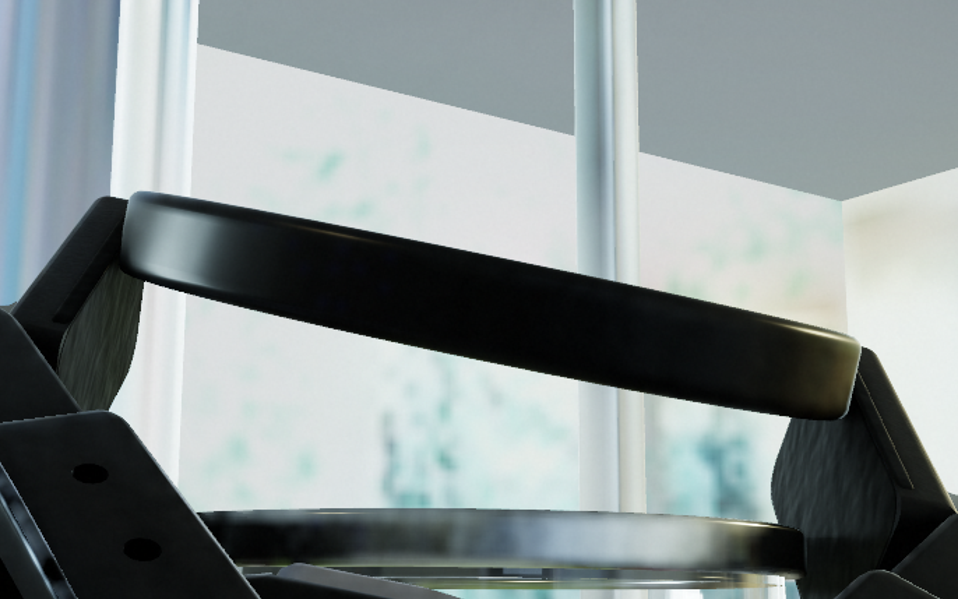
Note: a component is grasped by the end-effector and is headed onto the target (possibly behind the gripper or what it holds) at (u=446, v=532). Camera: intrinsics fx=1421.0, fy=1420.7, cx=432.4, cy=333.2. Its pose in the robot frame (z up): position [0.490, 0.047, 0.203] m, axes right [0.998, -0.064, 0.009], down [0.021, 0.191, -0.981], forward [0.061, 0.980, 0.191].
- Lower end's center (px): (477, 342)
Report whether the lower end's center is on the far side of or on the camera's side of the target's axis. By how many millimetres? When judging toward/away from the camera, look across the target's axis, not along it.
Unclear from this view: somewhere between 1.0 mm to the camera's side and 11.0 mm to the far side. A closer look or another angle would help.
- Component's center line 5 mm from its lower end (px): (486, 299)
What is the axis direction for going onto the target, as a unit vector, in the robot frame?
[0.00, 0.00, -1.00]
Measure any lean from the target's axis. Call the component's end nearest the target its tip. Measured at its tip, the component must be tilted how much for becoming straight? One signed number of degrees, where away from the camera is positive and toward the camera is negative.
-13°
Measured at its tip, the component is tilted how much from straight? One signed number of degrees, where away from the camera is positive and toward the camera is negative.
+13°
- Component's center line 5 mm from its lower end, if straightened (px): (477, 299)
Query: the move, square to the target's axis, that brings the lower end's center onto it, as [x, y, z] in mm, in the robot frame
[-3.5, -1.2, 0.0]
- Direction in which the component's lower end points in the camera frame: [-0.20, 0.98, 0.04]
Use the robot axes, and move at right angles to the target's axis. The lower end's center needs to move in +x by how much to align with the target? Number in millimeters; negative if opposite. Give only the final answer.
-3.5
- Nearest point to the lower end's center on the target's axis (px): (447, 339)
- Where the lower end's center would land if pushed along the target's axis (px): (477, 533)
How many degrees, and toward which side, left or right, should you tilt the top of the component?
11 degrees, left
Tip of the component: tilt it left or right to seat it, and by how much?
Right by 11°
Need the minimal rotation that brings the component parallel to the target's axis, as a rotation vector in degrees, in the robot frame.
[-14, -10, 0]
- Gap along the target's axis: 21.4 mm
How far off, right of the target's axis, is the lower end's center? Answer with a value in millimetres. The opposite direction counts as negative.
3.4
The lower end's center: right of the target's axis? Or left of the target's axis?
Right
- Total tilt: 17°
